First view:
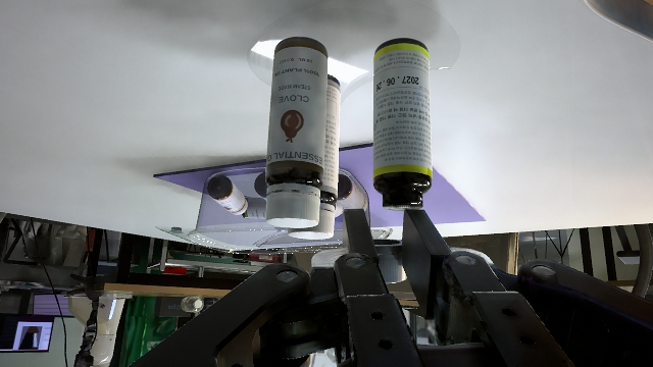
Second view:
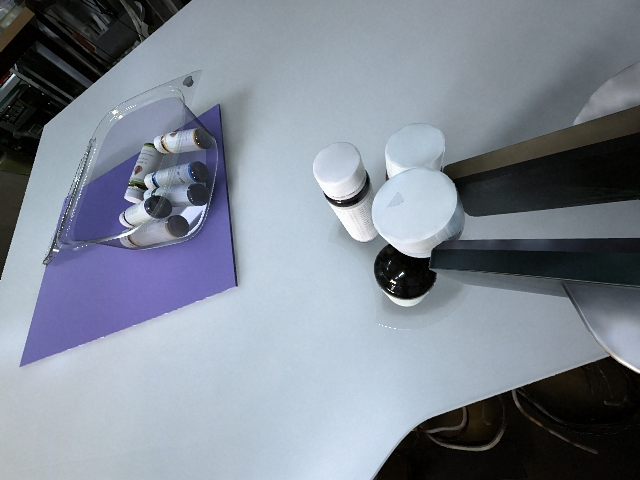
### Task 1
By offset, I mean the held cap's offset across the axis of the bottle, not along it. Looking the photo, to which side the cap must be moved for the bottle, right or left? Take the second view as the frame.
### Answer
Left
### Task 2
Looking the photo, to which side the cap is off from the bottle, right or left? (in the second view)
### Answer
Right
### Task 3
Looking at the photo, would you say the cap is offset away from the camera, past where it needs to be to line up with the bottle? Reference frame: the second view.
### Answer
Yes
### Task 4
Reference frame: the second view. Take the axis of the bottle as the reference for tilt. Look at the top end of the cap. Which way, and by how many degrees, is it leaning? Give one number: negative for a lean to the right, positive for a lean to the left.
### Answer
+16°
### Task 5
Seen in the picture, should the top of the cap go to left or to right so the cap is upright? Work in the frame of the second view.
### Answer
right
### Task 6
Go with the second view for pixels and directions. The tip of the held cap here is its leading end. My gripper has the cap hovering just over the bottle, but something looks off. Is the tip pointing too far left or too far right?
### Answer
Too far right.
